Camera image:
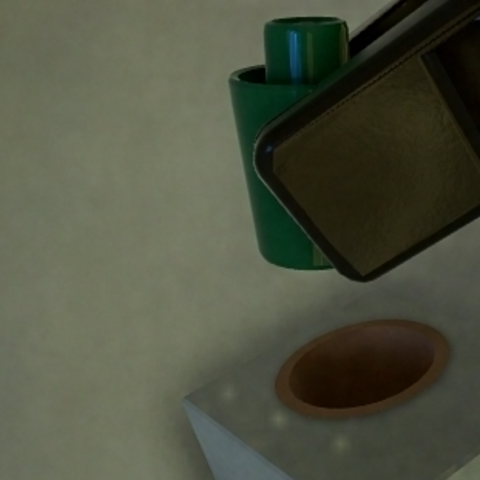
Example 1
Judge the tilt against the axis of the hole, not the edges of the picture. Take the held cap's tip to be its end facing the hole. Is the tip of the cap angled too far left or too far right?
Too far left
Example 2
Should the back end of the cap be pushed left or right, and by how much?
Left, 12°
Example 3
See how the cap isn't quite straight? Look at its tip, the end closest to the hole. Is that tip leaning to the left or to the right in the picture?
Left
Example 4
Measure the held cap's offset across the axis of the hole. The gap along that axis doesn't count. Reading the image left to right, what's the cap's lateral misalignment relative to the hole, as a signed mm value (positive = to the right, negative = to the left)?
-1.7 mm
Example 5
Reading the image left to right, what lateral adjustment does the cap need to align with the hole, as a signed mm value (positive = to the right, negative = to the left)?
+1.7 mm
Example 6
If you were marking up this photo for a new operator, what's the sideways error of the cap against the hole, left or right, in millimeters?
Left, 1.7 mm
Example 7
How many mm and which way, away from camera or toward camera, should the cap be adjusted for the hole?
4.3 mm away from the camera.
